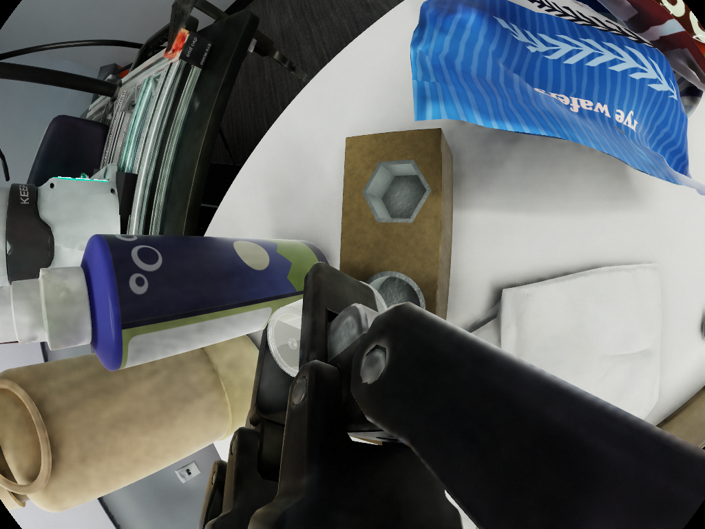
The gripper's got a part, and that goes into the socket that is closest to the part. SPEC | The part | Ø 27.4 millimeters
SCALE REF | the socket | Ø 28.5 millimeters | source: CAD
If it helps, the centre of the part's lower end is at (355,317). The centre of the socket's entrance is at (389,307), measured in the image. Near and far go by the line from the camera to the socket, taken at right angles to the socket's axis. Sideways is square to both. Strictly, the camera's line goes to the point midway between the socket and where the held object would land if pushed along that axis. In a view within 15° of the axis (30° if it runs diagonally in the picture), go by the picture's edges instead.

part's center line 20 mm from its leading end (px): (321,332)
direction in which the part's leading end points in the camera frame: [0.53, -0.07, 0.85]
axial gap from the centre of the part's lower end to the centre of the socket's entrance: 29.9 mm
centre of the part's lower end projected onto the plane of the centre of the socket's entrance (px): (384,304)
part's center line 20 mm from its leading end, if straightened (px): (325,330)
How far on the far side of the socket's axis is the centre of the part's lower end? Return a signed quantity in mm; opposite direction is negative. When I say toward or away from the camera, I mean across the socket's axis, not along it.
1.7
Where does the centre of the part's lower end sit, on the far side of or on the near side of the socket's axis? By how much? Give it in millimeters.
1.7 mm to the far side
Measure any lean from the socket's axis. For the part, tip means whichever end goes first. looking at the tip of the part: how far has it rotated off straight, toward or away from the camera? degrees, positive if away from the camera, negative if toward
-5.6°
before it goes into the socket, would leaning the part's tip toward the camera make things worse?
yes
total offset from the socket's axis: 2.9 mm
